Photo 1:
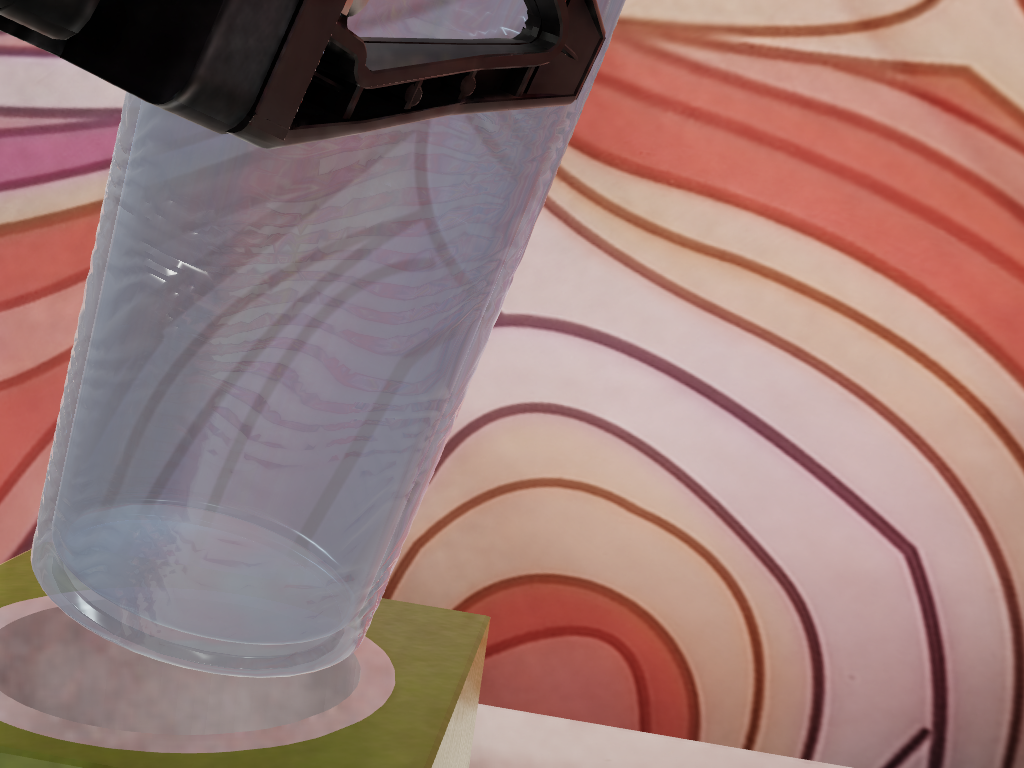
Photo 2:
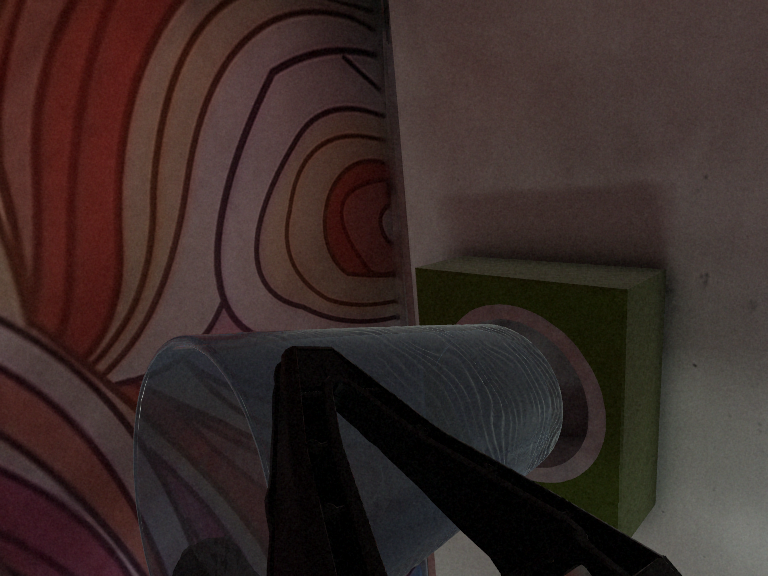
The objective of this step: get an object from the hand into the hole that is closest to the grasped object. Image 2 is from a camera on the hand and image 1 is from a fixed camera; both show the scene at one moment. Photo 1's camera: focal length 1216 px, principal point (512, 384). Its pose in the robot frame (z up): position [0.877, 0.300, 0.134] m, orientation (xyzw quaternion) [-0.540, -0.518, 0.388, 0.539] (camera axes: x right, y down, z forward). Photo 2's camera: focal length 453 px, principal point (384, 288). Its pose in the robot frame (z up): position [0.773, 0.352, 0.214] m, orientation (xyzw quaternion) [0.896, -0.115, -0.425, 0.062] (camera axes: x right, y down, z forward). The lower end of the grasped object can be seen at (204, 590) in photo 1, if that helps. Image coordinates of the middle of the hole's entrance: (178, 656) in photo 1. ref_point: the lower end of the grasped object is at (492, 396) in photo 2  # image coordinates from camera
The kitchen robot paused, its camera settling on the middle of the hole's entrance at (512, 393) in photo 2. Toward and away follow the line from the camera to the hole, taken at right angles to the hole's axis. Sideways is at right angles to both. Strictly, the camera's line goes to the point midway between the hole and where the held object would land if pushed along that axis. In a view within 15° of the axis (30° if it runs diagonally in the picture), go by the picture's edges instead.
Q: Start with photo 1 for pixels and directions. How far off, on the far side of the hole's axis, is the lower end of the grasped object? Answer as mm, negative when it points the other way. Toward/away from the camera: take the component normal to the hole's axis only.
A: 0.3
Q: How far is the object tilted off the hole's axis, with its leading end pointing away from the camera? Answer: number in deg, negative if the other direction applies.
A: 8
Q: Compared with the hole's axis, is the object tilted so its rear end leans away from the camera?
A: No
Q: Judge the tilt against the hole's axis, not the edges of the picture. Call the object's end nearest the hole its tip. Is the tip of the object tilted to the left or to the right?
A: The tip is tilted to the left.
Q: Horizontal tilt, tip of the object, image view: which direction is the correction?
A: Right
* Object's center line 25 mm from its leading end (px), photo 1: (238, 478)
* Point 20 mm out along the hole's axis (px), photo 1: (189, 560)
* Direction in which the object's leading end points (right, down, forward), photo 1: [-0.32, 0.92, 0.21]
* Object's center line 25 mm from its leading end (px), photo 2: (461, 407)
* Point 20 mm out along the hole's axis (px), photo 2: (487, 409)
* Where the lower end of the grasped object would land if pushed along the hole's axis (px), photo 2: (509, 386)
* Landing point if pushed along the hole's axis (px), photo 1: (196, 656)
